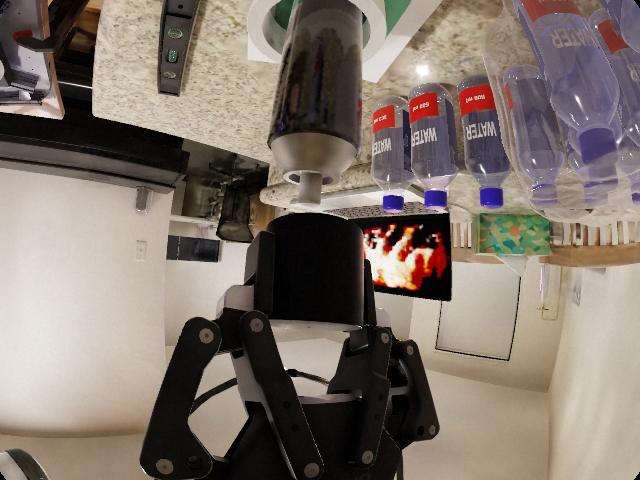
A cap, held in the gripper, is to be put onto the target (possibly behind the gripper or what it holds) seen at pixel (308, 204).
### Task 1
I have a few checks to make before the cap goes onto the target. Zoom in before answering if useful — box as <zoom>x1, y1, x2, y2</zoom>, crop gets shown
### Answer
<zoom>240, 180, 390, 330</zoom>
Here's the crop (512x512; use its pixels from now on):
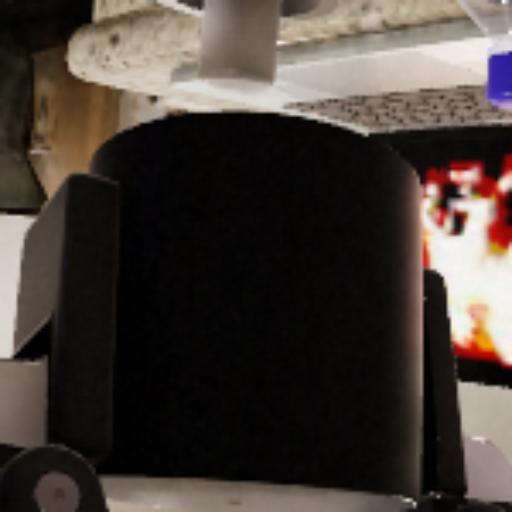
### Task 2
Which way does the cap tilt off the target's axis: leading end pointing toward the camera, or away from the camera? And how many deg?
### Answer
20° away
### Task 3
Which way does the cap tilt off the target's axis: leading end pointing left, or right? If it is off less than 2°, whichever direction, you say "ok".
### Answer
ok
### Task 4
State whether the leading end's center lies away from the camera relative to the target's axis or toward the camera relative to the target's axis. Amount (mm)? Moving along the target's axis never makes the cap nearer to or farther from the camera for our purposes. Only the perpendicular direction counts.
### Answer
Hard to tell from this view: somewhere between 5.0 mm toward and 7.0 mm away. A closer look or another angle would help.
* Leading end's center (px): (253, 191)
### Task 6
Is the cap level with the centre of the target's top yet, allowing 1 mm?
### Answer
No
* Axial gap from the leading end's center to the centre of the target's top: 15.8 mm
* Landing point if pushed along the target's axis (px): (261, 90)
